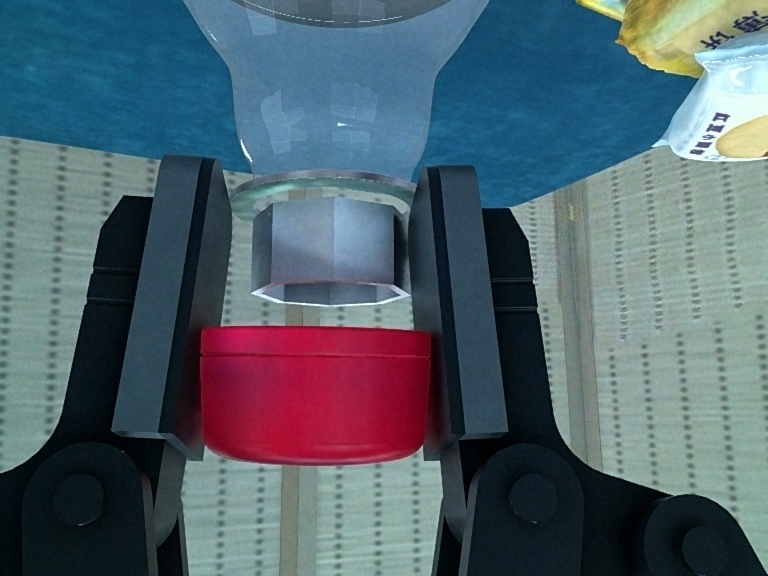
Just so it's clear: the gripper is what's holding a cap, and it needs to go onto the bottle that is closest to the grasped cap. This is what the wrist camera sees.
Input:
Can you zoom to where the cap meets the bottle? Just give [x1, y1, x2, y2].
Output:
[130, 116, 590, 576]
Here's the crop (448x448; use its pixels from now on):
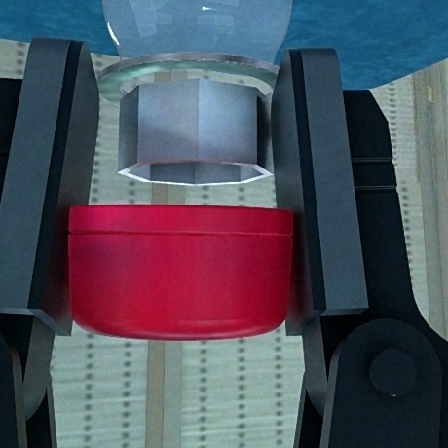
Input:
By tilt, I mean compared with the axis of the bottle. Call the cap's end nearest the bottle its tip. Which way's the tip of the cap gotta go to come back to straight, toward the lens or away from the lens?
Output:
Away
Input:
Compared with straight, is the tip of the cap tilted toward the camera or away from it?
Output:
The tip is tilted 4.1° toward the camera.
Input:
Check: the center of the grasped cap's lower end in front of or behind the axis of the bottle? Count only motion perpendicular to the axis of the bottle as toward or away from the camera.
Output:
In front
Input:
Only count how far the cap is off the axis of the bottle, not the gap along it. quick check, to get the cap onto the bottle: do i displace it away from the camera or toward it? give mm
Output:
away from the camera, 15.3 mm
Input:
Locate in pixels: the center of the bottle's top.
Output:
(196, 173)
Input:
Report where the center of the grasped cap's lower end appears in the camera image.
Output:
(183, 210)
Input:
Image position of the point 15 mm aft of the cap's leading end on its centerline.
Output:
(180, 319)
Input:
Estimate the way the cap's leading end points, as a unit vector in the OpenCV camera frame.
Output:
[0.02, -0.99, 0.11]
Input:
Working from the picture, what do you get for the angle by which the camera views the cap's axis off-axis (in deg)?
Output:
87.4 degrees
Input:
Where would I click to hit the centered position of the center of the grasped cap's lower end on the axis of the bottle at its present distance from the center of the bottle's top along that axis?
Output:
(196, 221)
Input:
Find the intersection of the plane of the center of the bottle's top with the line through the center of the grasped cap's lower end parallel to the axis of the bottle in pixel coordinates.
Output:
(183, 155)
